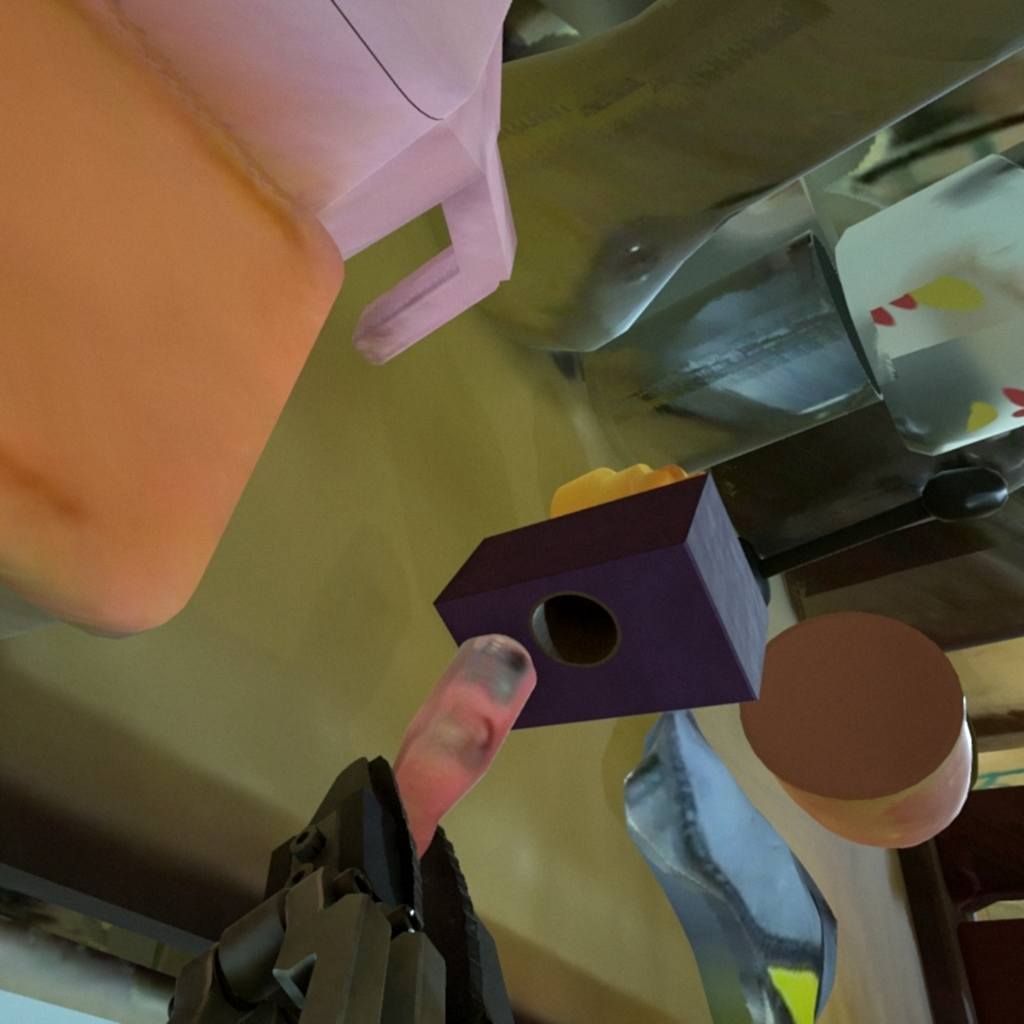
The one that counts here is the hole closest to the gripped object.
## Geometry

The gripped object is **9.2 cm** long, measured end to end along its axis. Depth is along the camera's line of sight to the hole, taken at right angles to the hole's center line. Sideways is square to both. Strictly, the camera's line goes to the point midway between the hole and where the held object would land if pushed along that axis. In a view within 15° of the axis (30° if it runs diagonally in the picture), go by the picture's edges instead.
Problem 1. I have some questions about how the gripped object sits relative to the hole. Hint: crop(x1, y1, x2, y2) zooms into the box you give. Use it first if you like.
crop(240, 510, 660, 930)
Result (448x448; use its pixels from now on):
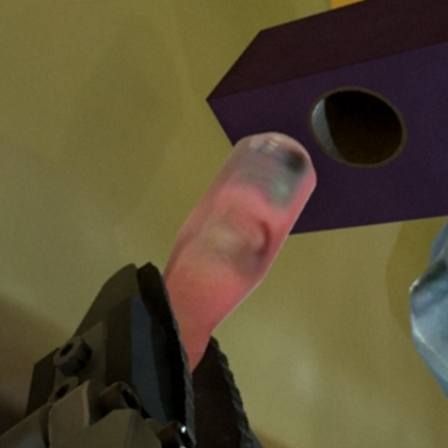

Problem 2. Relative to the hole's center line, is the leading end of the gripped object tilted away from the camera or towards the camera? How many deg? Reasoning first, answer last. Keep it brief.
If it were straight, the gripped object would be seen about 46° from end-on
It's seen about 55° from end-on
Its rear end leans 55 - 46 = 9° away from the camera, so its leading end points towards the camera
=> 9° towards

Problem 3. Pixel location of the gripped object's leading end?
(282, 153)

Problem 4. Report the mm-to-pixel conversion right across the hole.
3.8

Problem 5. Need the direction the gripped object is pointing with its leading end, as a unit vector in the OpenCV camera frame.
[0.43, -0.57, 0.70]

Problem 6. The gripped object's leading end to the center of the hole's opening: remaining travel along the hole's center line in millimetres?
17.1 mm

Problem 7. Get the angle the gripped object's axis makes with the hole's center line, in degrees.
9
